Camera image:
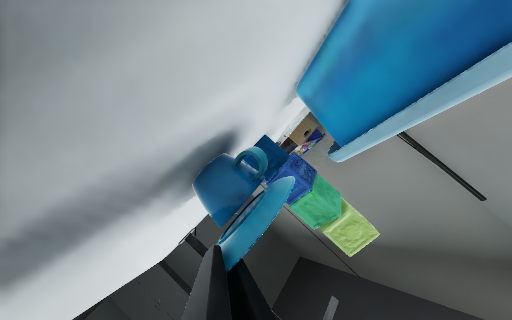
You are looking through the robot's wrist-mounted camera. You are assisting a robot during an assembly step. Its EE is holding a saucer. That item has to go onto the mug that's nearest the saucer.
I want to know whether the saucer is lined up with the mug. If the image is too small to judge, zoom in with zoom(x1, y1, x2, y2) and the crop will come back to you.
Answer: zoom(120, 140, 290, 310)
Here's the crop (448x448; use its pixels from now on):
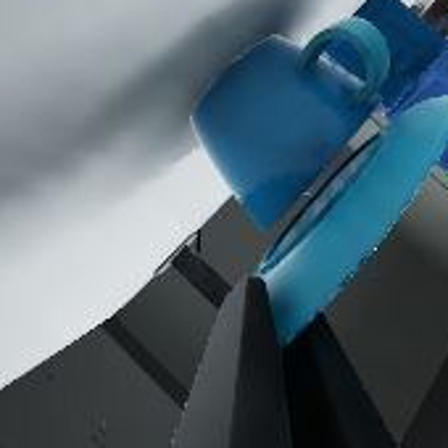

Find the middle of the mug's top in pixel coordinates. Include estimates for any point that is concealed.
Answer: (325, 161)

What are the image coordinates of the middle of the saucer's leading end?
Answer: (322, 194)

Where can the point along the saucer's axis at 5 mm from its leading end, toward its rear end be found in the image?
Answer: (334, 205)

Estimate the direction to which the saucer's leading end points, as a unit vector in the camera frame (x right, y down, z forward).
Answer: [-0.73, -0.68, 0.08]

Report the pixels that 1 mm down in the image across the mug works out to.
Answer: 3.0

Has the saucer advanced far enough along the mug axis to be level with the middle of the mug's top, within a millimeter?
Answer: no

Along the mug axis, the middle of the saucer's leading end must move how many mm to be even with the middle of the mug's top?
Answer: 5 mm

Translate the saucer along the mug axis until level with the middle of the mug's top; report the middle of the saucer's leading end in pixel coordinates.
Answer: (310, 182)

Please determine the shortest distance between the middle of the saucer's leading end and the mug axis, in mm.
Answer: 15 mm
